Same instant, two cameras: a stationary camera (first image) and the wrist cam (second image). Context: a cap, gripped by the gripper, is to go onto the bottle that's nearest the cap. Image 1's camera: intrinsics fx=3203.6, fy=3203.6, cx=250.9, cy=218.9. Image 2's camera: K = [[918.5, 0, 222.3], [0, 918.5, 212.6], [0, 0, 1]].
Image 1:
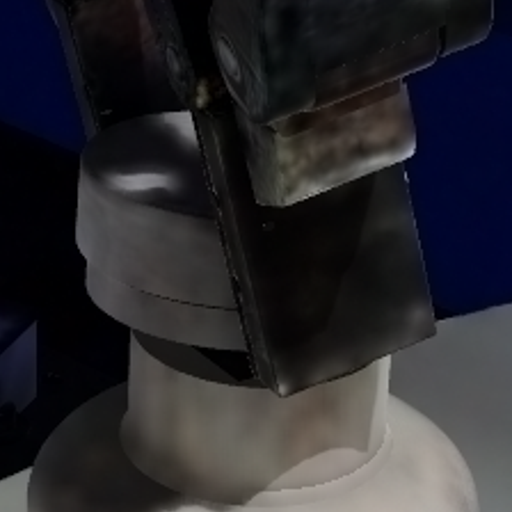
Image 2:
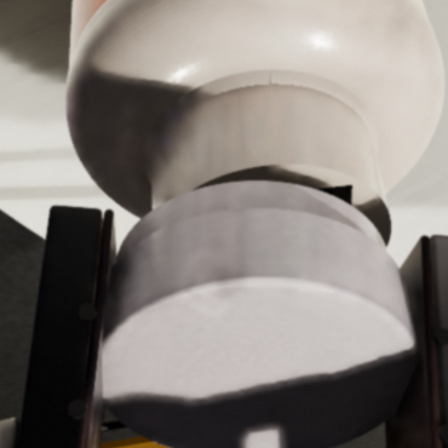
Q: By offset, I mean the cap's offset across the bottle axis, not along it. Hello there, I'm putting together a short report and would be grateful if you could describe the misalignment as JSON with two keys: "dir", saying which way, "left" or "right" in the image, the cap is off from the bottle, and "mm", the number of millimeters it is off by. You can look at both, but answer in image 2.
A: {"dir": "left", "mm": 3}
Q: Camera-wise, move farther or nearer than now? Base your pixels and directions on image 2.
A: Nearer
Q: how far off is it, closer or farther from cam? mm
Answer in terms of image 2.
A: farther, 2 mm
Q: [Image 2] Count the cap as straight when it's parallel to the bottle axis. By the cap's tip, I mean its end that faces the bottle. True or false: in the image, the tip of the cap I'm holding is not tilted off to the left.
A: True
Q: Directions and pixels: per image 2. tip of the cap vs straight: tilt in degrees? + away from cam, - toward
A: +4.5°
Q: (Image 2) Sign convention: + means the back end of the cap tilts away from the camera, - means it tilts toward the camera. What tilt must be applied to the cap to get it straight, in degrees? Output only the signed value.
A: +4.5
